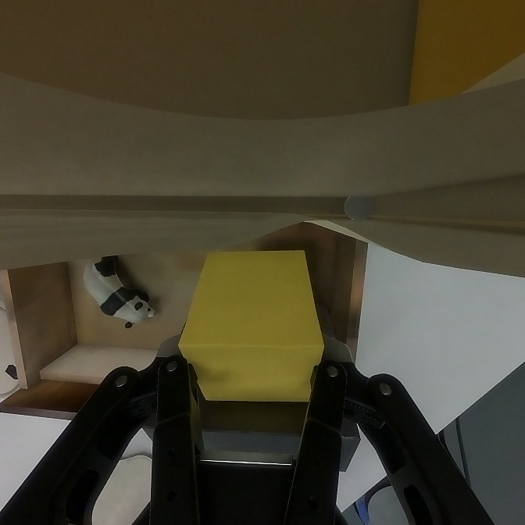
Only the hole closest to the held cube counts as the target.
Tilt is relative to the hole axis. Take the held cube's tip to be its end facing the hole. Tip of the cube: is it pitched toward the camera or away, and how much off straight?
Away, 5°
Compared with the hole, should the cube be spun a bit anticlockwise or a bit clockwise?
clockwise
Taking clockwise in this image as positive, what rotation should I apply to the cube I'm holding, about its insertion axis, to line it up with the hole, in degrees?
+2°
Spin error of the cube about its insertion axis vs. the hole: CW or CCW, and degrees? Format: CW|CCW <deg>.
CCW 2
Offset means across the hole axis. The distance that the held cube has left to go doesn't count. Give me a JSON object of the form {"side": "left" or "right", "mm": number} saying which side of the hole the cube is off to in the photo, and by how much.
{"side": "left", "mm": 3}
